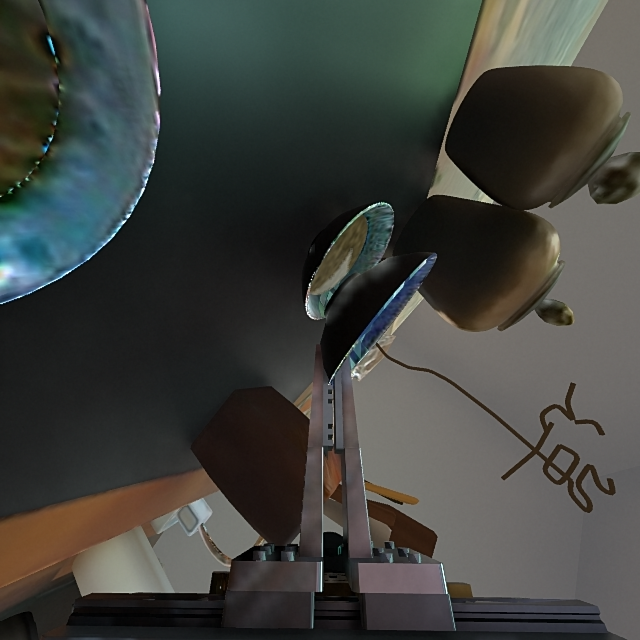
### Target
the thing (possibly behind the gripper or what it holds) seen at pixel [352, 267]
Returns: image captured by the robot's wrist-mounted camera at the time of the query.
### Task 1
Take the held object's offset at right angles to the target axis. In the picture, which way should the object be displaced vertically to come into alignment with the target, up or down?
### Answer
Up

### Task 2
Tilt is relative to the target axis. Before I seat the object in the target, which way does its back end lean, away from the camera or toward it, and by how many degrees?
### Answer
Away from the camera, by 4 degrees.

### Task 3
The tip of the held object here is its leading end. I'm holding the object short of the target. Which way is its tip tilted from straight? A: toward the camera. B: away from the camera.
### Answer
A

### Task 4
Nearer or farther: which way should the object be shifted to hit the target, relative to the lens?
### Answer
Farther
